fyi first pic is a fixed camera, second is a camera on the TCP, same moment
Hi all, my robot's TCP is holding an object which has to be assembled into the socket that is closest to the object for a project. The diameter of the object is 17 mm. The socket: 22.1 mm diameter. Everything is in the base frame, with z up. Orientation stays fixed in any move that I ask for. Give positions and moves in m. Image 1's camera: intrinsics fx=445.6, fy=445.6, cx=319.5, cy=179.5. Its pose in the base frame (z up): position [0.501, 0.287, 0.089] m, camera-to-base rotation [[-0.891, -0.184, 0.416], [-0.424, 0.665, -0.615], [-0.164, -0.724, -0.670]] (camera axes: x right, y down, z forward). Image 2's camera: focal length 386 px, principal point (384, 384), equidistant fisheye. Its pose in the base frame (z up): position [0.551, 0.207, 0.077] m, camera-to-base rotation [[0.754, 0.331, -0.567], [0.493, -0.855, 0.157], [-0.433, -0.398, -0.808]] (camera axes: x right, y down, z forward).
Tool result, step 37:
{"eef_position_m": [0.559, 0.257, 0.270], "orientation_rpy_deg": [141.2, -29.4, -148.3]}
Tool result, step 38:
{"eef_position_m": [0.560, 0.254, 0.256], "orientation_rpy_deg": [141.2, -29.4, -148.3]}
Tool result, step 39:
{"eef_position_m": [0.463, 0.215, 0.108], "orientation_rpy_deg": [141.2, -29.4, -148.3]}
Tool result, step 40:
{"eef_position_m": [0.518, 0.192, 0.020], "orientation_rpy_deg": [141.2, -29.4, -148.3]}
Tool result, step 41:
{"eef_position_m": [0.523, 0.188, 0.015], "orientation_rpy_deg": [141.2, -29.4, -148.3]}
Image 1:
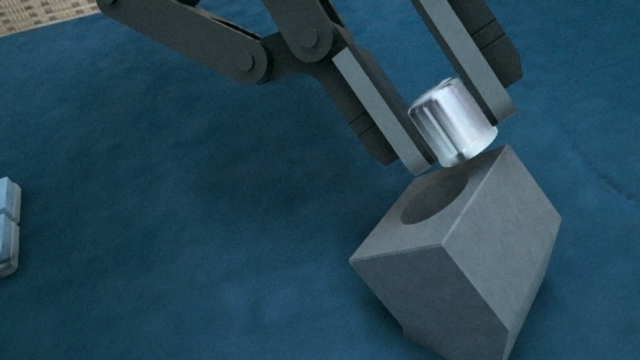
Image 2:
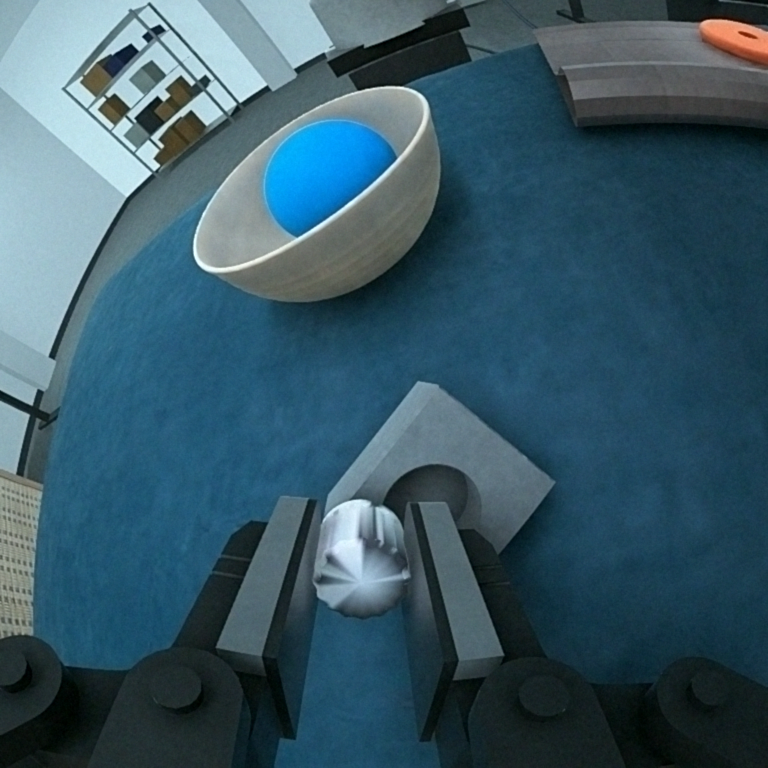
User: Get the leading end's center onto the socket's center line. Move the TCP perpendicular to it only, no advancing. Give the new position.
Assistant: [0.533, 0.198, 0.009]
